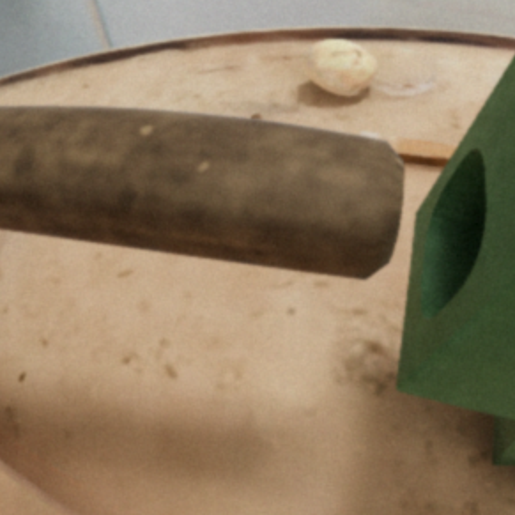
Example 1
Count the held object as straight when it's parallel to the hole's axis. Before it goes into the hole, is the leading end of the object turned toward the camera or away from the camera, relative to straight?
toward
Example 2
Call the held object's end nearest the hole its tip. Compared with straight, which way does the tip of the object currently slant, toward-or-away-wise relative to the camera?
Toward the camera
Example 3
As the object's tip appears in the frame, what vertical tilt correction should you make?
Tip tilted down
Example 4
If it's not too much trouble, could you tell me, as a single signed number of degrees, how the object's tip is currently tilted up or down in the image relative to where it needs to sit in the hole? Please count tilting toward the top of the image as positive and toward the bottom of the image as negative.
+10°
